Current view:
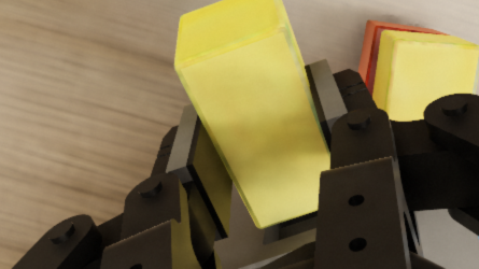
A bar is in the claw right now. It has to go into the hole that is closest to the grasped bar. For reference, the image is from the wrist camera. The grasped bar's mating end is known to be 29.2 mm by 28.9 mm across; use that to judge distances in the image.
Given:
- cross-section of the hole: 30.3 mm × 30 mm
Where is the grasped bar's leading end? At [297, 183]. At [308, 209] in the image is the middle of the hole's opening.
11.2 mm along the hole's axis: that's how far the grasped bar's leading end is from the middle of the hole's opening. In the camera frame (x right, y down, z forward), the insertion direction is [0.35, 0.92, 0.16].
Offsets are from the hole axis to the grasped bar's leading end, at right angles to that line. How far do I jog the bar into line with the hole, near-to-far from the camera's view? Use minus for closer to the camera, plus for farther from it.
+4 mm
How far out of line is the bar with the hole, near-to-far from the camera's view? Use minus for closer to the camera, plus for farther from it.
-4 mm
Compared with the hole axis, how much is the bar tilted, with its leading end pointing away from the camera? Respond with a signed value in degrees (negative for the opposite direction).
22
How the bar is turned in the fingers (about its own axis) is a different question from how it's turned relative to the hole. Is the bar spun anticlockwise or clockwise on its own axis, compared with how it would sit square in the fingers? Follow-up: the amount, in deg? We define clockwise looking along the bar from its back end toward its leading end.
anticlockwise, 1°
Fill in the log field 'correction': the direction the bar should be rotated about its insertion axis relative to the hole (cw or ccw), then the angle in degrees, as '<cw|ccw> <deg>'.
cw 2
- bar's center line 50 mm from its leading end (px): [242, 55]
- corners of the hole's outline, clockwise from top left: [269, 204], [348, 177], [356, 214], [262, 246]
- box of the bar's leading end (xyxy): [251, 141, 351, 232]
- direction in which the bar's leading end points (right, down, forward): [0.30, 0.80, 0.52]
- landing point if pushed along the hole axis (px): [309, 214]
